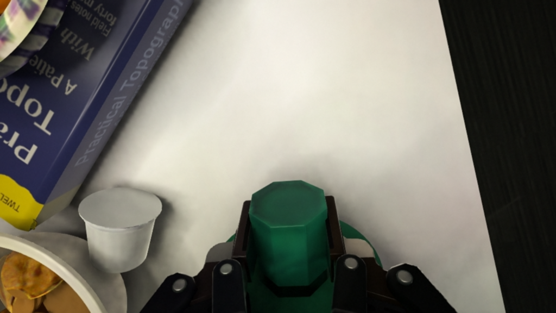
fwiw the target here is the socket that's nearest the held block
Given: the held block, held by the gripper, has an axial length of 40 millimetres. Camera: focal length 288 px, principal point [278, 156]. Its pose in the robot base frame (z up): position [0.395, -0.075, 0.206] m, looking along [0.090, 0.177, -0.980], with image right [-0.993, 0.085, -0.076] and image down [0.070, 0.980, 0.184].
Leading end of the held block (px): [292, 257]
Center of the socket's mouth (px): [293, 266]
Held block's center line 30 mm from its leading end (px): [288, 215]
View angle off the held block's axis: 43 degrees
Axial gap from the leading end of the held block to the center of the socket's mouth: 3 mm
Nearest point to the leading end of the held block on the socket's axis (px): [292, 262]
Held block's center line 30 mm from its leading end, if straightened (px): [288, 215]
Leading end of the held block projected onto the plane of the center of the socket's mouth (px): [293, 261]

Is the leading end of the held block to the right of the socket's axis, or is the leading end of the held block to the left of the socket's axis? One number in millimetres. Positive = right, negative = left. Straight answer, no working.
0

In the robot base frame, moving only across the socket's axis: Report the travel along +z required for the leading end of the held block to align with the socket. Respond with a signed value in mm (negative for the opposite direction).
3

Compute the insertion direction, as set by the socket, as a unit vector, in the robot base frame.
[0.00, 0.95, -0.30]

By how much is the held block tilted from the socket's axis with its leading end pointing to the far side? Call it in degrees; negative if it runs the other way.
-1

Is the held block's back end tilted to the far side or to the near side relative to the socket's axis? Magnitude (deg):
Far side, 1 degree

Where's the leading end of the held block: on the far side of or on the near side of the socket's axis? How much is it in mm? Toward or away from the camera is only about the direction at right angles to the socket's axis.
Far side, 3 mm

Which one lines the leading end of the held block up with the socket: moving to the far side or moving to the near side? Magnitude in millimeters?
Near side, 3 mm

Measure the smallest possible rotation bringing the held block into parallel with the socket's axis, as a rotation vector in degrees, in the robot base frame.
[-1, 0, 0]
